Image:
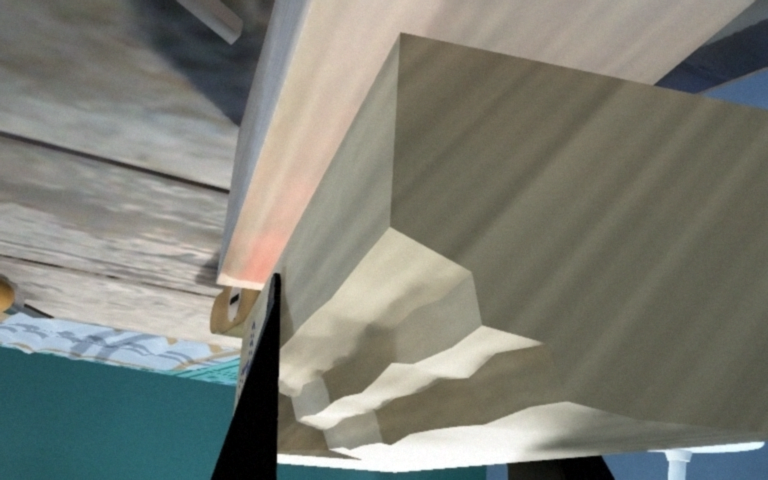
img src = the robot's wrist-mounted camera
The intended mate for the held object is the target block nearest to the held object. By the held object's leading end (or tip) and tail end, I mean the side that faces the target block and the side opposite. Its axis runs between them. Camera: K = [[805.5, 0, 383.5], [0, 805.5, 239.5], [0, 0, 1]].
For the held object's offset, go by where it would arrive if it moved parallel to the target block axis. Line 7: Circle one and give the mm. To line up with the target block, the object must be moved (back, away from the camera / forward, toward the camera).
Forward, toward the camera, 5 mm
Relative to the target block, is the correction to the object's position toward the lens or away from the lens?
Toward the lens
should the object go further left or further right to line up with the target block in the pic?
further left
